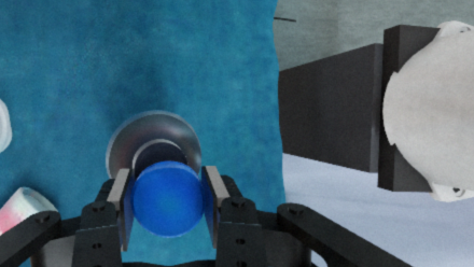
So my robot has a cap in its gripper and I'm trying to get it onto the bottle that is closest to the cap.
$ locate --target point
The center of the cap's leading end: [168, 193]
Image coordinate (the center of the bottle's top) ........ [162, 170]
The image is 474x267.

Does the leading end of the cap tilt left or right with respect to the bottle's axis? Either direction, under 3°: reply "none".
right
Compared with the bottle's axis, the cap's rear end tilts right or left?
left
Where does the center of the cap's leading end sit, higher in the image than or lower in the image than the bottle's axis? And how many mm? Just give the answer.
11 mm lower
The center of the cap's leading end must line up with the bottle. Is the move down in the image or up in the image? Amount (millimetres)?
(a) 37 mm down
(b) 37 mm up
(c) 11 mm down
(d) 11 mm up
d
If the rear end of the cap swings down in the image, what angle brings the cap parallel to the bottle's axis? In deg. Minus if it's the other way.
-1
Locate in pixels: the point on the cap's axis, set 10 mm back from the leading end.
[168, 199]
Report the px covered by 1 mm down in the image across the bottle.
2.0
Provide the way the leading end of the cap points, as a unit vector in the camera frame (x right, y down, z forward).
[0.00, -0.02, 1.00]
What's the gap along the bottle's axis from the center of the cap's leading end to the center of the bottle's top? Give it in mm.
Hard to tell from nearly end-on: roughly 0 to 10 mm. A look from the side would settle it.
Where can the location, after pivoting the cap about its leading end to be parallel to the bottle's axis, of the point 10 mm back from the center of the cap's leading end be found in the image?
[171, 198]
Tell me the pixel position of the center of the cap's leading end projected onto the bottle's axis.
[162, 170]
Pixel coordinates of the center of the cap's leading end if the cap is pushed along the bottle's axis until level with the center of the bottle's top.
[167, 192]
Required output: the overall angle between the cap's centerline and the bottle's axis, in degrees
7
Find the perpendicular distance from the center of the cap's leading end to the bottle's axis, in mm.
11
